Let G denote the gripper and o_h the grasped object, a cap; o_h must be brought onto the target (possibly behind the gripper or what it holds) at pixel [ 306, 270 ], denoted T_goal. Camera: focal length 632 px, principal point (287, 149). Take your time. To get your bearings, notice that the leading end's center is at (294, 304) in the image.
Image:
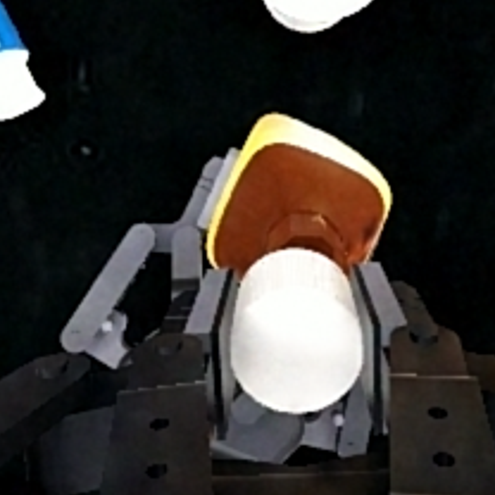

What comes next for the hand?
Tilt the cap's back end 4° toward the viewer, pivoting on its leading end. Shift the cap 4.2 mm to the right and 3.7 mm toward the viewer. Then slide it straight on.
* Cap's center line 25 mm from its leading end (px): (297, 352)
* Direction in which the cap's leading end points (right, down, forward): [-0.01, -0.17, 0.99]
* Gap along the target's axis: 14.8 mm
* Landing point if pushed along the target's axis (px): (293, 285)
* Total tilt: 4°
